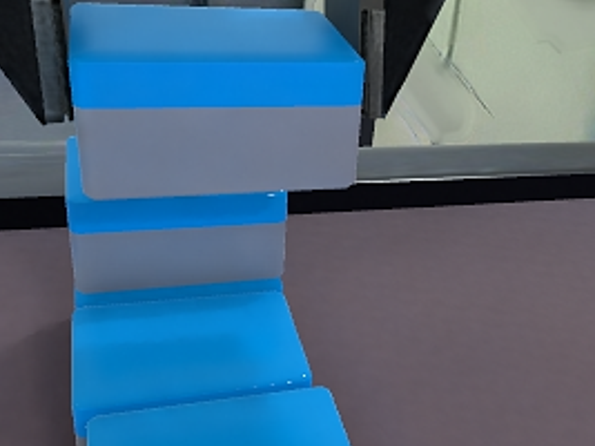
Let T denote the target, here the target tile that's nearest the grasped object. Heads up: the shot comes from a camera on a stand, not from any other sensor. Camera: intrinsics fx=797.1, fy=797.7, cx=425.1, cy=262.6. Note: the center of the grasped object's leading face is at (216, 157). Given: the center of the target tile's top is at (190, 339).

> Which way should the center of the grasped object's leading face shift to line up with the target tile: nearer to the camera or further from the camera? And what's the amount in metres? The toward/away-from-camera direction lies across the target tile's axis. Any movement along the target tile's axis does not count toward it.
0.0027 m nearer
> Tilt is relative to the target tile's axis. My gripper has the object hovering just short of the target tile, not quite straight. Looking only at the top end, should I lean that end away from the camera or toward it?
Toward the camera.
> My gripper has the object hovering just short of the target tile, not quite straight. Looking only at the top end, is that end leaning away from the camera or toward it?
Away from the camera.
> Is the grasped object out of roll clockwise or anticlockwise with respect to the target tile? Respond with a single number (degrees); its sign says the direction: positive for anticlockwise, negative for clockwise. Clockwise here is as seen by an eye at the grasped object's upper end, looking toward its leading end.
0
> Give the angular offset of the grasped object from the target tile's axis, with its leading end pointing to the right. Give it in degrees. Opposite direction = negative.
1
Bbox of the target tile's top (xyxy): [70, 286, 315, 407]
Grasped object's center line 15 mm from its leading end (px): (214, 88)
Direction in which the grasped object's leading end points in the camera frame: [-0.12, 0.85, 0.51]
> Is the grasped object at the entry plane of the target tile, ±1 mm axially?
No
